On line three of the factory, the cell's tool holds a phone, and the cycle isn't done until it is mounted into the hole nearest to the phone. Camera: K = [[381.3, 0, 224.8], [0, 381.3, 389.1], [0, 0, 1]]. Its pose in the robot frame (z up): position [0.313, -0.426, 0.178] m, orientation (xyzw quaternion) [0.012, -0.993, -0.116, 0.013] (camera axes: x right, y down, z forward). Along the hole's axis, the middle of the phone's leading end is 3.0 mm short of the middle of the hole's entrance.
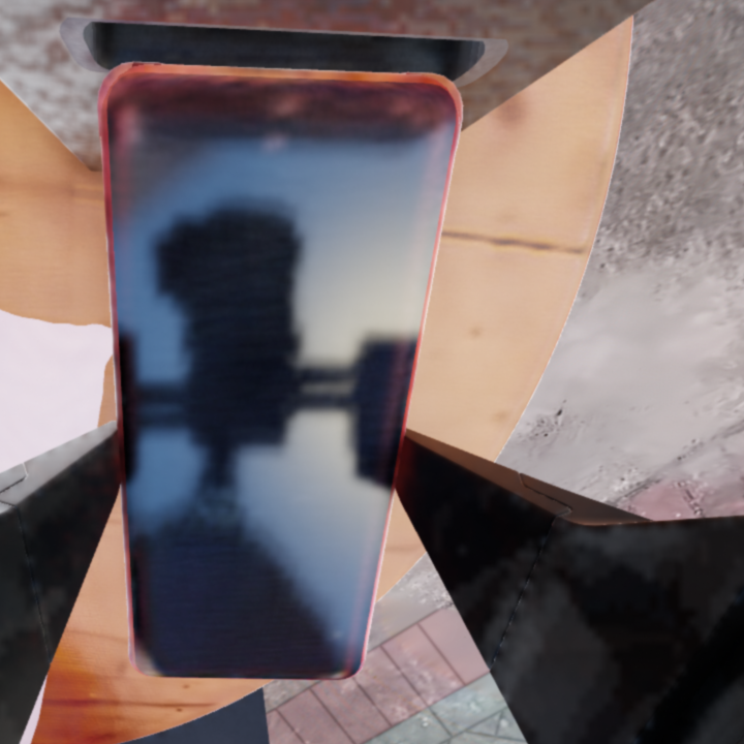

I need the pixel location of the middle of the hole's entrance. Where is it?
(283,57)

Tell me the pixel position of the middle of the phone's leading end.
(282,74)

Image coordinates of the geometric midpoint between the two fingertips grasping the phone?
(251,441)

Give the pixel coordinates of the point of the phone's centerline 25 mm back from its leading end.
(274,201)

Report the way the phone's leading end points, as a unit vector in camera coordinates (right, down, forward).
[0.03, -0.96, -0.29]

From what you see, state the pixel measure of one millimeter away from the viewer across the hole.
2.9

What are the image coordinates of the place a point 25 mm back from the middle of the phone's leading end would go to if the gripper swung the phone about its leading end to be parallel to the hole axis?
(275,200)

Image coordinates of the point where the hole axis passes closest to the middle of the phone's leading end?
(282,73)

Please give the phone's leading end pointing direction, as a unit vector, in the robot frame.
[0.00, -1.00, 0.06]

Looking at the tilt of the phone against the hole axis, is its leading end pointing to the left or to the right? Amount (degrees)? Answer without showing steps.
right, 1°

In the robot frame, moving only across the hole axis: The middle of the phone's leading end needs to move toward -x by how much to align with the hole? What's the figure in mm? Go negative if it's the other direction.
0.0

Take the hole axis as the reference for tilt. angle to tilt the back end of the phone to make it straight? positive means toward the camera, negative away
+3°

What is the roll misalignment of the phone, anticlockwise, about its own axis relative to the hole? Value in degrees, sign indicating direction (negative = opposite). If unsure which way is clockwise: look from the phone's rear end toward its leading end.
1

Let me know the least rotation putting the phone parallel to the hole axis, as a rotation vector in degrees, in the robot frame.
[3, 0, 0]

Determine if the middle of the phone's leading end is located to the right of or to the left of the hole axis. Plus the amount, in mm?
left, 0.1 mm

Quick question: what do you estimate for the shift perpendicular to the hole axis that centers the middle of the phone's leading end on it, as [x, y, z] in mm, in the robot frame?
[0.0, 0.0, 0.2]
